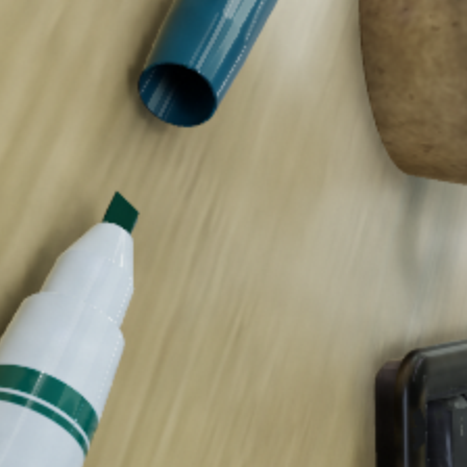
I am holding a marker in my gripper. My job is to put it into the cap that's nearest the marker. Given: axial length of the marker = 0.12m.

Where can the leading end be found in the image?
[123, 198]
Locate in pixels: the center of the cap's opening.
[176, 95]
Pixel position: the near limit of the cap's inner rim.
[190, 68]
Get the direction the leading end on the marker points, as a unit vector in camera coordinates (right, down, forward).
[0.35, -0.76, 0.55]
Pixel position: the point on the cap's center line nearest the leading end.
[123, 200]
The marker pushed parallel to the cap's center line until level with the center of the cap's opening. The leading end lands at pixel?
[177, 92]
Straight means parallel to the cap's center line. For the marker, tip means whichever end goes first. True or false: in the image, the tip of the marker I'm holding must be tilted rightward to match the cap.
True
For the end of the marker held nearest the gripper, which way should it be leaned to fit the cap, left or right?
left
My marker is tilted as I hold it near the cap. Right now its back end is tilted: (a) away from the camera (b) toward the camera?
a
